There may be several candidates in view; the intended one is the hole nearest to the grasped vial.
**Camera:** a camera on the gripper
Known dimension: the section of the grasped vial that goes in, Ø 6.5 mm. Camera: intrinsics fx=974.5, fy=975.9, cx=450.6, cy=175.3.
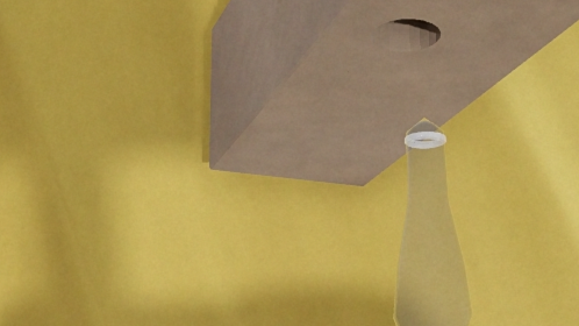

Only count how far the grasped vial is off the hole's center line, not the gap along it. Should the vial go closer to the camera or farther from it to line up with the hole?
Closer
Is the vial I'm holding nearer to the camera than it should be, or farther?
It's farther than it should be.
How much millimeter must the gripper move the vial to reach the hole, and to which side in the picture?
1.7 mm to the left
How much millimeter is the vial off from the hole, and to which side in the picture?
1.7 mm to the right
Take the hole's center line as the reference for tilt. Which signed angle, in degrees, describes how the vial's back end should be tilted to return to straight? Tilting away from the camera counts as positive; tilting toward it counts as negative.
-4°
